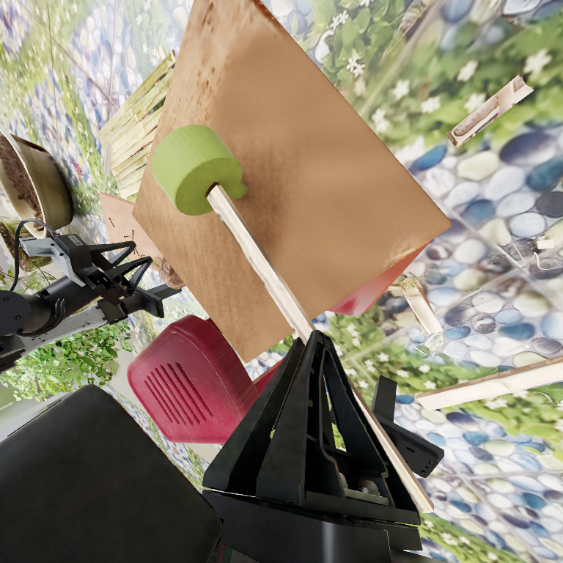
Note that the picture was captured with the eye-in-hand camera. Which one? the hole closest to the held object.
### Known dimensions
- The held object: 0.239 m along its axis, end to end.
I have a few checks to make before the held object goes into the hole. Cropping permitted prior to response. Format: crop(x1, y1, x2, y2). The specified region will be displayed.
crop(180, 150, 280, 250)
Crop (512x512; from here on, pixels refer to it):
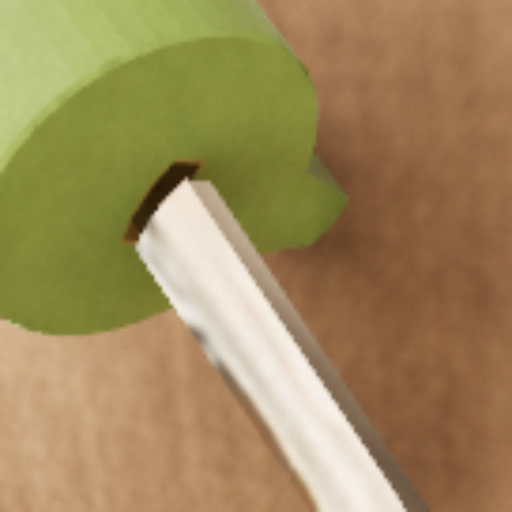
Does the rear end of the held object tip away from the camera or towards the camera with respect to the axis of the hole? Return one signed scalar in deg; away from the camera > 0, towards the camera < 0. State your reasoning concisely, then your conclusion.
Leading end at (168, 215)
30 mm back along its center line: (295, 406)
If it were straight, that would be at (305, 398)
The difference has a component of 0.4 px away from the camera
At about 2.86 px/mm, that's 0.4 / 2.86 = 0.1 mm
Its rear end leans asin(0.1 / 30) = 0° that way
Answer: 0
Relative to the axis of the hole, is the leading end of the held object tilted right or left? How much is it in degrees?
Right, 3°
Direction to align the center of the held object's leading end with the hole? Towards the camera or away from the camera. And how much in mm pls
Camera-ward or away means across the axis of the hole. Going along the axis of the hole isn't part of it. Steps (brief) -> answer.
Leading end at (168, 215), hole at (158, 202)
Gap along the axis ≈ 2.2 mm
Pushed straight in, it lands at (158, 202)
Its miss has a component of 0.1 px towards the camera
Scale that way ≈ 4.56 px/mm
Offset = 0.1 / 4.56 = 0.0 mm
Answer: 0.0 mm
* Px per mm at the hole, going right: 7.7
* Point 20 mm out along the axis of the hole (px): (249, 324)
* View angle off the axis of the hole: 59°
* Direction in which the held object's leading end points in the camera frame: [-0.55, -0.83, 0.04]
